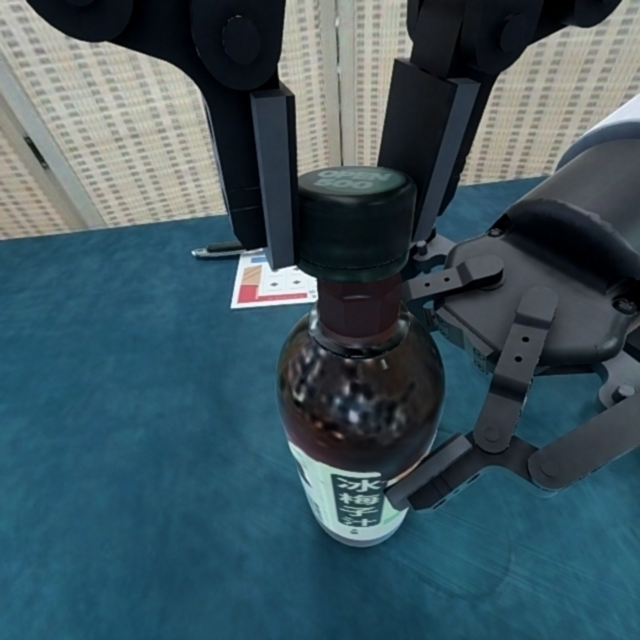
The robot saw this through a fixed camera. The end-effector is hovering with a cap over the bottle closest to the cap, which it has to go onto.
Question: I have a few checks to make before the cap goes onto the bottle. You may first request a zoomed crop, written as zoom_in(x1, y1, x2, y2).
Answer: zoom_in(210, 130, 440, 360)
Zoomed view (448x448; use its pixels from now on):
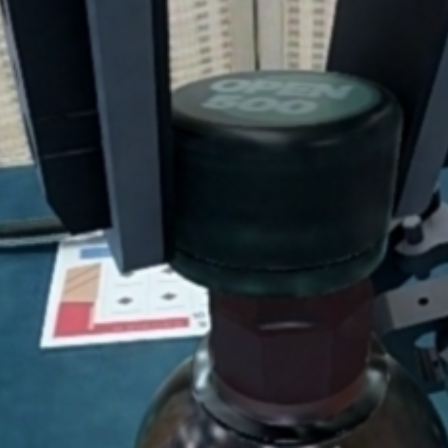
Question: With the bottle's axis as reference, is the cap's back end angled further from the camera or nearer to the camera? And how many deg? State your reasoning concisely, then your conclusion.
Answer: Bottom at (272, 243)
10 mm back along its center line: (273, 170)
If it were straight, that would be at (270, 177)
The difference has a component of 7.7 px further from the camera
At about 4.29 px/mm, that's 7.7 / 4.29 = 1.8 mm
Its back end leans asin(1.8 / 10) = 10° that way, so its bottom points nearer to the camera
Final answer: Further, 10°
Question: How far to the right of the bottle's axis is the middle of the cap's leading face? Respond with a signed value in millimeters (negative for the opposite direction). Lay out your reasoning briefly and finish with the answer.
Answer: Bottom at (272, 243), bottle at (287, 278)
Gap along the axis ≈ 7.0 mm
Pushed straight on, it lands at (273, 284)
Its miss has a component of 13.9 px to the left
Scale that way ≈ 7.07 px/mm
Offset = 13.9 / 7.07 = 2.0 mm
Final answer: -2.0
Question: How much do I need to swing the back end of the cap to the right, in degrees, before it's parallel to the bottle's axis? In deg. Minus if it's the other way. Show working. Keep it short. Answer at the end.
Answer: Bottom at (272, 243)
10 mm back along its center line: (273, 170)
If it were straight, that would be at (270, 177)
The difference has a component of 3.1 px to the right
At about 8.11 px/mm, that's 3.1 / 8.11 = 0.4 mm
Its back end leans asin(0.4 / 10) = 2° that way, so its bottom points to the left
Final answer: -2
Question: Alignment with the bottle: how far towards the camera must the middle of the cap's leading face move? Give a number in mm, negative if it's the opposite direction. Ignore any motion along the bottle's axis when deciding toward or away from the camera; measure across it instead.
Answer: -1.0
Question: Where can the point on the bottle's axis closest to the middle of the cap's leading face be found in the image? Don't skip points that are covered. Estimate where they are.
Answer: (286, 238)
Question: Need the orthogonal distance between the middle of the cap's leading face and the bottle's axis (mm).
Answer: 2.2 mm
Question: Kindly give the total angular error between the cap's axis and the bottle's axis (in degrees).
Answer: 11°
